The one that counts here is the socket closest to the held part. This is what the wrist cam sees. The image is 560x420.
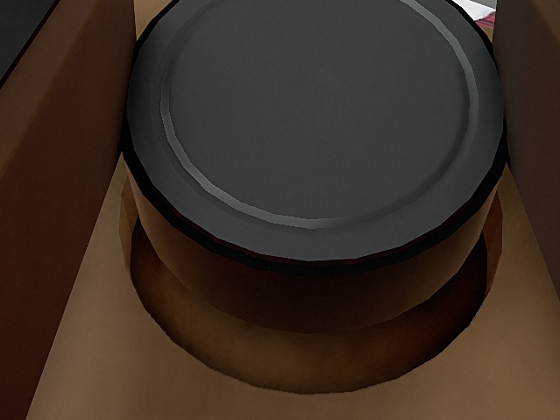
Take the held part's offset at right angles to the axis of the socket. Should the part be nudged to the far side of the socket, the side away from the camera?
No
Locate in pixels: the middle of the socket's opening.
(311, 204)
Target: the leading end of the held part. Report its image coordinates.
(311, 173)
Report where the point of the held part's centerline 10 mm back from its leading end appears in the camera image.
(314, 115)
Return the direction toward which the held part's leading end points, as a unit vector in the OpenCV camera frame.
[-0.01, 0.60, 0.80]
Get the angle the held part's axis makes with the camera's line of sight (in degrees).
32
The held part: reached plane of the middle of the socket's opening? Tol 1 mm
no
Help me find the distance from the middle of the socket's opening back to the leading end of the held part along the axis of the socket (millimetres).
3
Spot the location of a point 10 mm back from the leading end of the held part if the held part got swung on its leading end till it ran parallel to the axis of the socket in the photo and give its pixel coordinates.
(315, 114)
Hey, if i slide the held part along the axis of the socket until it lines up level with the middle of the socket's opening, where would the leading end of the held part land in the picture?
(311, 190)
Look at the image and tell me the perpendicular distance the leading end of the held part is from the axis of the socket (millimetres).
2
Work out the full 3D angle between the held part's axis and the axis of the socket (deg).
1
